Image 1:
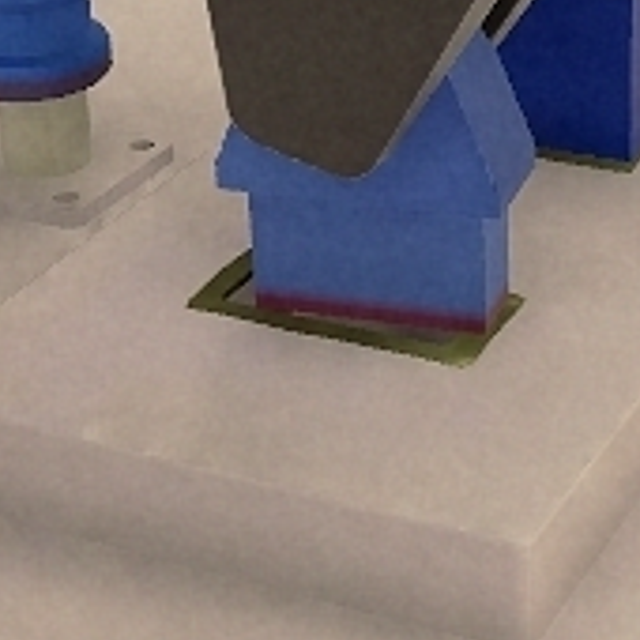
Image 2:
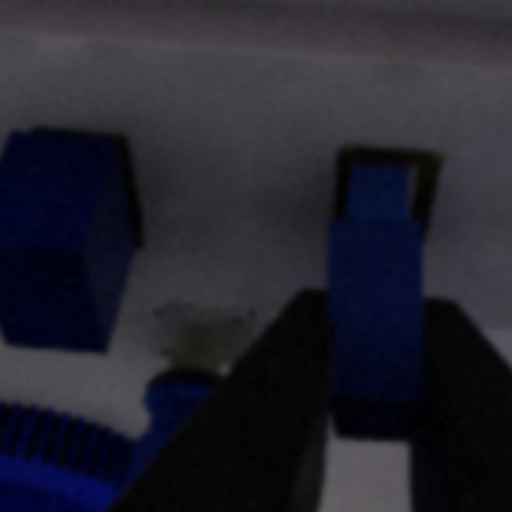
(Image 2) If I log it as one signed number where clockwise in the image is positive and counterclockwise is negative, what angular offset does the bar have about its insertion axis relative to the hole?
-8°
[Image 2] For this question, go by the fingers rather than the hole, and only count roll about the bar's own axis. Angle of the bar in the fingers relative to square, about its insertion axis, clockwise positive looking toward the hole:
-7°
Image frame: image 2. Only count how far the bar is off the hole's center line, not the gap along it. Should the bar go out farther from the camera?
Yes
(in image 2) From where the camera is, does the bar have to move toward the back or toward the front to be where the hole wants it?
back
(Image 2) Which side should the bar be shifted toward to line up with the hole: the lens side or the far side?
the far side
